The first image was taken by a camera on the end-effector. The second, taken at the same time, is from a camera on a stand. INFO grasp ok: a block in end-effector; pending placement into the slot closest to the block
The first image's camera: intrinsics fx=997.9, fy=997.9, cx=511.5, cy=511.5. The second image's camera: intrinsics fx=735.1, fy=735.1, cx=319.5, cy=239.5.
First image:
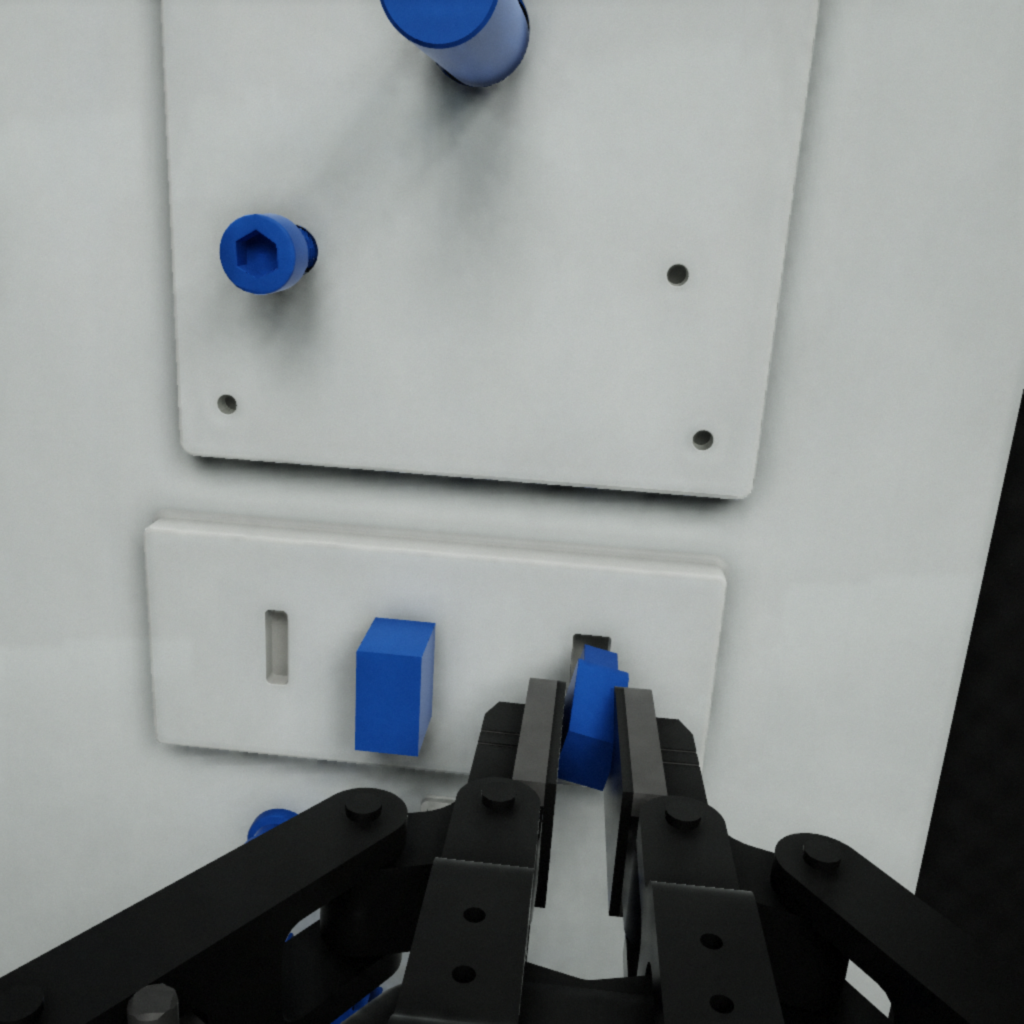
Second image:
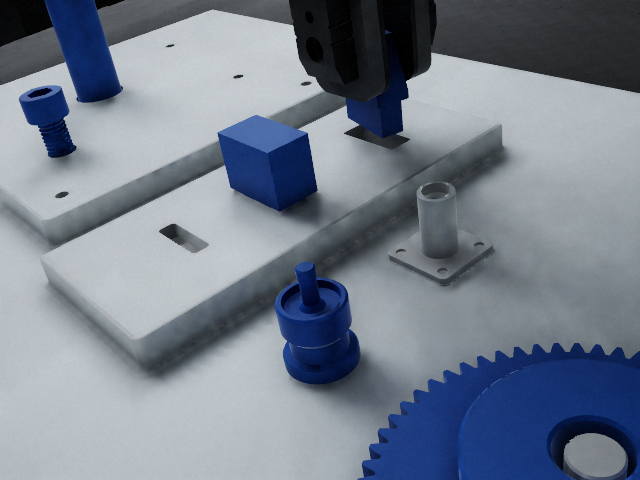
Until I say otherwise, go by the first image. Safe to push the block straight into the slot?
No. Roll the block 14° counterclockwise, as seen from its tail end. Then slide it straight in.
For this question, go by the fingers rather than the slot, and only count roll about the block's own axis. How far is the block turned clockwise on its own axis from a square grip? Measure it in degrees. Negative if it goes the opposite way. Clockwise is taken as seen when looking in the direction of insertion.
+12
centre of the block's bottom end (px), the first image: (587, 688)
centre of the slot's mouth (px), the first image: (588, 680)
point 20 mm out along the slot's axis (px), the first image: (586, 730)
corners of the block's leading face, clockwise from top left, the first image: (584, 644), (617, 653), (589, 732), (557, 722)
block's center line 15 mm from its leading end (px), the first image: (586, 728)
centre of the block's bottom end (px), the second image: (374, 124)
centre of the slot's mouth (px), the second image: (376, 135)
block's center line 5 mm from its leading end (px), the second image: (373, 107)
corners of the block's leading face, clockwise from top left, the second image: (347, 117), (367, 110), (403, 131), (382, 138)
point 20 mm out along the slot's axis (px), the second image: (368, 67)
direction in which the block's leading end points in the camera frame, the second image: [0.12, 0.83, 0.54]
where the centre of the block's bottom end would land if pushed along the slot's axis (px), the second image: (376, 136)
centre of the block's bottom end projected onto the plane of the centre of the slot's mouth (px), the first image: (587, 680)
